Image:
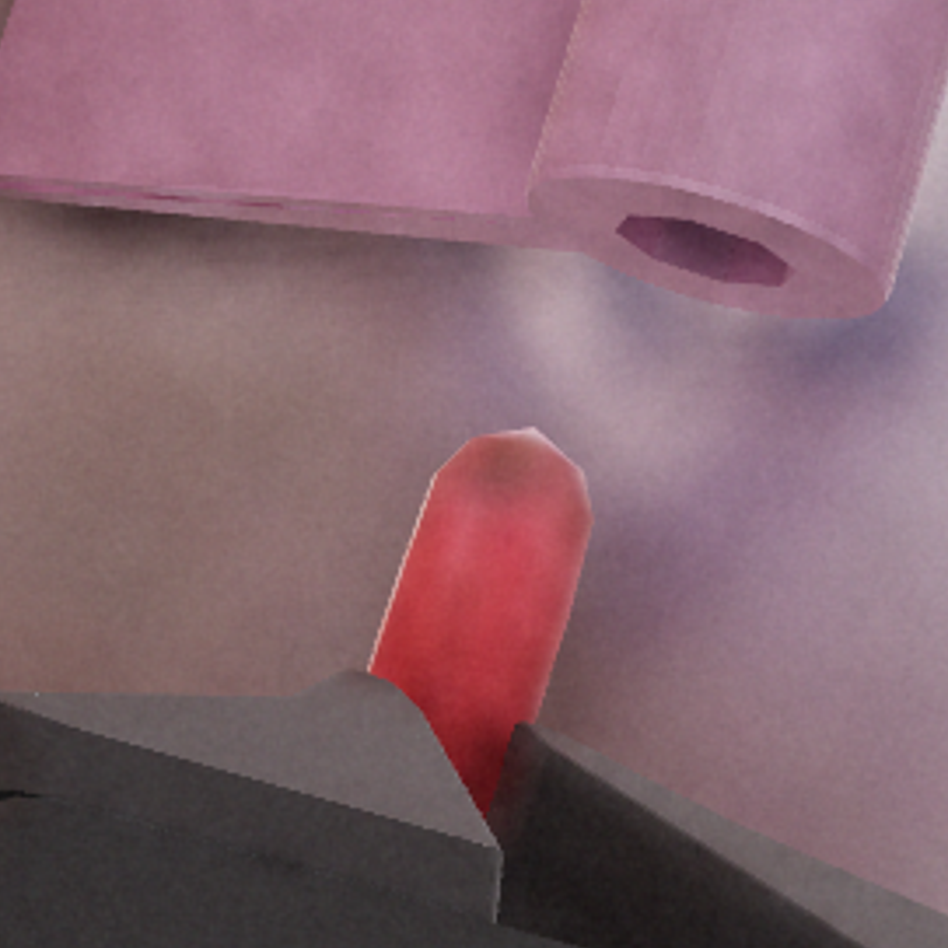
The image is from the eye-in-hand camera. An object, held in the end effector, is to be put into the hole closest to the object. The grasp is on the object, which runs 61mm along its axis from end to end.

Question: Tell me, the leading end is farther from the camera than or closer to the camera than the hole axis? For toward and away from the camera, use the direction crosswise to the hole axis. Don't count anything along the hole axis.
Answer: closer
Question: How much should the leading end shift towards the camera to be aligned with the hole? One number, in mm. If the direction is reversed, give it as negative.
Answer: -2
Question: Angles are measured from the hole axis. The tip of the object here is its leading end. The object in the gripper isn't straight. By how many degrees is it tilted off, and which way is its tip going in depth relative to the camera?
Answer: 7.4°, tip toward the camera
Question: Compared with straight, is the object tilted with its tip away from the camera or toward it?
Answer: It's tilted with its tip toward the camera.
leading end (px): (532, 426)
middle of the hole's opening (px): (705, 251)
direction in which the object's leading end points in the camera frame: [0.27, -0.96, 0.07]
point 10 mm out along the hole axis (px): (658, 413)
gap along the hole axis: 13 mm
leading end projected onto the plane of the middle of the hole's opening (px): (597, 209)
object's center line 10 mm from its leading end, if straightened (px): (482, 595)
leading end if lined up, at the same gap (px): (643, 466)
